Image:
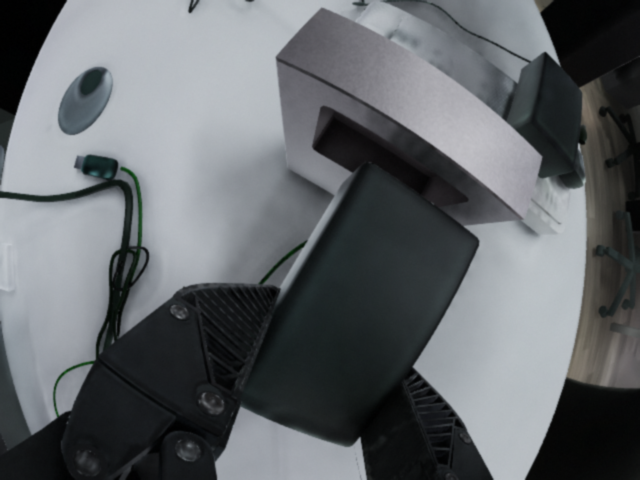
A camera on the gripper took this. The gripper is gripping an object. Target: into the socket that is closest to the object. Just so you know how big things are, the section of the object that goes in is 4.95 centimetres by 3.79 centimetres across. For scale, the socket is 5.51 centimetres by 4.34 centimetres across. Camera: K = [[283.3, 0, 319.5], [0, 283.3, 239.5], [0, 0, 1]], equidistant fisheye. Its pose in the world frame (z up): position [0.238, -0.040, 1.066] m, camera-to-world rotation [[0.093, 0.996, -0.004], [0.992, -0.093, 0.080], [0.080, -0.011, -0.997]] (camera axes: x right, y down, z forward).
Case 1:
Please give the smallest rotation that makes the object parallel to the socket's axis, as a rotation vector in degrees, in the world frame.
[-1, -1, 0]

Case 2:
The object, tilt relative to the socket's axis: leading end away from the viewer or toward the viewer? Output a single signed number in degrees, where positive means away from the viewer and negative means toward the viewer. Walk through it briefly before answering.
If it were straight, the object would be seen about 72° from end-on
It's seen about 73° from end-on
Its rear end leans 73 - 72 = 1° away from the viewer, so its leading end points toward the viewer
Answer: -1

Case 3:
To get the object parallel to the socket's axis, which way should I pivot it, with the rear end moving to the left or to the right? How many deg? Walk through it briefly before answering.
Leading end at (408, 204)
50 mm back along its center line: (341, 322)
If it were straight, that would be at (341, 323)
The difference has a component of 0.8 px to the left
At about 2.73 px/mm, that's 0.8 / 2.73 = 0.3 mm
Its rear end leans asin(0.3 / 50) = 0° that way
Answer: 0 deg

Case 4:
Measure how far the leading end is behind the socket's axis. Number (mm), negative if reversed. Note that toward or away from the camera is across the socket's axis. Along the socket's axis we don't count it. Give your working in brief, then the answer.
Leading end at (408, 204), socket at (380, 168)
Gap along the axis ≈ 5.1 mm
Pushed straight in, it lands at (414, 193)
Its miss has a component of 5.1 px away from the viewer
Scale that way ≈ 0.96 px/mm
Offset = 5.1 / 0.96 = 5.3 mm
Answer: +5.3

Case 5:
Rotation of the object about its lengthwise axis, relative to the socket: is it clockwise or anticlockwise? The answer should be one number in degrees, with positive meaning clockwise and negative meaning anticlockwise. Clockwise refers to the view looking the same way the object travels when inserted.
+1

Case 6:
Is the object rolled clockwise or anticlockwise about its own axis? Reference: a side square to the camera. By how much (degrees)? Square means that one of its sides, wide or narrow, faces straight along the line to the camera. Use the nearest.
17 deg clockwise

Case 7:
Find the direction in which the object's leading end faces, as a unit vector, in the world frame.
[-0.81, 0.58, 0.02]

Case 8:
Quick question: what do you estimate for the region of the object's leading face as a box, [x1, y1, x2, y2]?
[345, 155, 482, 237]

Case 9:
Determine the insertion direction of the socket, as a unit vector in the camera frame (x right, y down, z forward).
[0.50, -0.86, 0.05]

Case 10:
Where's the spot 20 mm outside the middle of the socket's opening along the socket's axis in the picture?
(353, 215)

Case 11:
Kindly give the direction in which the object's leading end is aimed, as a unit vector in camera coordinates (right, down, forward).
[0.50, -0.86, 0.04]
